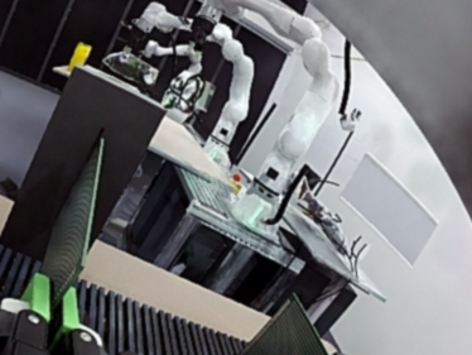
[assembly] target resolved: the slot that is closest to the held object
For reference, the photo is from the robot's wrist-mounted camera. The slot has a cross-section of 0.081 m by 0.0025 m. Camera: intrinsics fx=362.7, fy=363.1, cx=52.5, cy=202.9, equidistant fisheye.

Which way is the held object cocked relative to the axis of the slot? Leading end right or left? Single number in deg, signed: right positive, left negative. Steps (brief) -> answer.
Leading end at [77, 184]
50 mm back along its center line: [67, 227]
If it were straight, that would be at [70, 215]
The difference has a component of 1.0 px left
At about 1.7 px/mm, that's 1.0 / 1.7 = 0.6 mm
Its back end leans asin(0.6 / 50) = 1° that way, so its leading end points right
Answer: 1

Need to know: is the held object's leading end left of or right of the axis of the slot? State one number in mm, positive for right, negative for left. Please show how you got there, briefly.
Leading end at [77, 184], slot at [79, 176]
Gap along the axis ≈ 11.4 mm
Pushed straight in, it lands at [78, 179]
Its miss has a component of 0.1 px left
Scale that way ≈ 1.36 px/mm
Offset = 0.1 / 1.36 = 0.1 mm
Answer: -0.1

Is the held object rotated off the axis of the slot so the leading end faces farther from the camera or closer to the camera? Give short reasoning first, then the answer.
If it were straight, the held object would be seen about 22° from end-on
It's seen about 31° from end-on
Its back end leans 31 - 22 = 9° farther from the camera, so its leading end points closer to the camera
Answer: closer

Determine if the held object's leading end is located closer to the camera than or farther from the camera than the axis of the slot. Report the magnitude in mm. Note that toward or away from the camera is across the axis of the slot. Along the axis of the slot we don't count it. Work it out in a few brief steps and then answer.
Leading end at [77, 184], slot at [79, 176]
Gap along the axis ≈ 11.4 mm
Pushed straight in, it lands at [78, 179]
Its miss has a component of 2.4 px farther from the camera
Scale that way ≈ 1.28 px/mm
Offset = 2.4 / 1.28 = 1.9 mm
Answer: 1.9 mm farther

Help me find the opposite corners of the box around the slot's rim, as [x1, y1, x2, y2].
[55, 127, 105, 221]

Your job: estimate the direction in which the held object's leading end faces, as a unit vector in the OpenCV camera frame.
[0.18, -0.55, 0.82]

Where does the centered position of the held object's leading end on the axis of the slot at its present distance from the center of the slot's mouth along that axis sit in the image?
[77, 182]
